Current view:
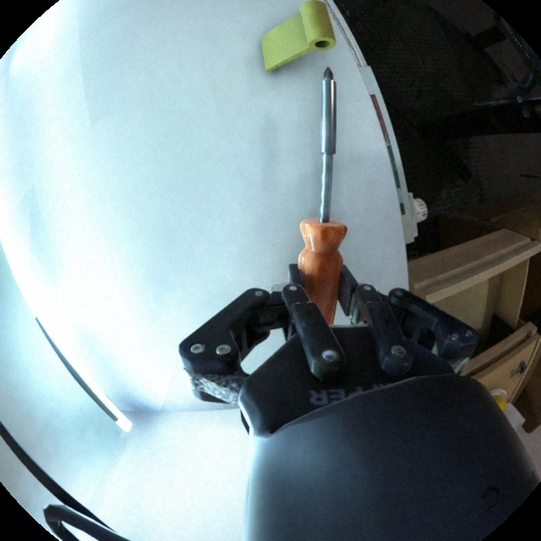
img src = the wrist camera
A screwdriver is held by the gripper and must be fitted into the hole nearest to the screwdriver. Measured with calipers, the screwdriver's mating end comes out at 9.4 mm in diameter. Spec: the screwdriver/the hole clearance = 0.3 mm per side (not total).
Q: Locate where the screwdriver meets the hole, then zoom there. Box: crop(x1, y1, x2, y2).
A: crop(280, 20, 380, 120)
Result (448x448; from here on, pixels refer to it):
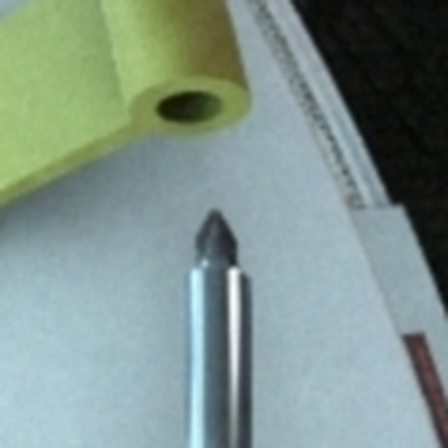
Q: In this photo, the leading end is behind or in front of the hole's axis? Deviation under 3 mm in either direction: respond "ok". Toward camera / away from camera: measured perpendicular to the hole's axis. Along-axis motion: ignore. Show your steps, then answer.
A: Leading end at [215, 210], hole at [190, 107]
Gap along the axis ≈ 19.1 mm
Pushed straight in, it lands at [193, 105]
Its miss has a component of 2.3 px toward the viewer
Scale that way ≈ 3.29 px/mm
Offset = 2.3 / 3.29 = 0.7 mm
Answer: ok
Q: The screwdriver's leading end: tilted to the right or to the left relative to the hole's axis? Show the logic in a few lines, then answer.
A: Leading end at [215, 210]
30 mm back along its center line: [217, 399]
If it were straight, that would be at [247, 398]
The difference has a component of 29.9 px to the left
At about 7.35 px/mm, that's 29.9 / 7.35 = 4.1 mm
Its back end leans asin(4.1 / 30) = 8° that way, so its leading end points to the right
Answer: right
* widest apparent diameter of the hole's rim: 70 px
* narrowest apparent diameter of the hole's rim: 33 px
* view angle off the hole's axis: 58 degrees
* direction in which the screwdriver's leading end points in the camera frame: [0.01, -0.91, -0.41]
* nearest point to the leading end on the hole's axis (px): [212, 212]
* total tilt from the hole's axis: 8 degrees
